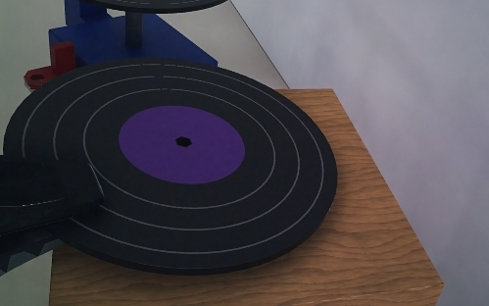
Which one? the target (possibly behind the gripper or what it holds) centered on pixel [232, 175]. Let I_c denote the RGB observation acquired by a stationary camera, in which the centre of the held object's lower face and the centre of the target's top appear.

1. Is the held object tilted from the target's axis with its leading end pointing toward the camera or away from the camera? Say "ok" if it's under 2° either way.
ok

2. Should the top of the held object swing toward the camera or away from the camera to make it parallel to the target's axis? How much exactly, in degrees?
Away, 1°

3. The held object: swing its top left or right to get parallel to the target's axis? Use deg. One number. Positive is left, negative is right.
5

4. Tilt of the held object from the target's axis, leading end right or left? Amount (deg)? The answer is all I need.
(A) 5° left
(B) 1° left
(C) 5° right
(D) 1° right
A

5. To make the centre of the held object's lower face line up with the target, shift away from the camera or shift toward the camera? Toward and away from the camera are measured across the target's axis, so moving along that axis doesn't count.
Toward

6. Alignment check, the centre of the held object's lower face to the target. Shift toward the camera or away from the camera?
Toward

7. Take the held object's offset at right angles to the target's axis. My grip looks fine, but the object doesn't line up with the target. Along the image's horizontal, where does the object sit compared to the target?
To the left of it.

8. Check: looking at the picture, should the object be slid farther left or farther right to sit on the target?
Farther right

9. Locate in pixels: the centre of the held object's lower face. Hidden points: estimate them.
(182, 148)

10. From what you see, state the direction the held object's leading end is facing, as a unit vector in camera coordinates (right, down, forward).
[-0.26, 0.81, 0.53]

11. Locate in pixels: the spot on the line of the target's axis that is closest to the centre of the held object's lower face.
(234, 160)

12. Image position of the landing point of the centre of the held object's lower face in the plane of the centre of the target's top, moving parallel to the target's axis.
(181, 164)
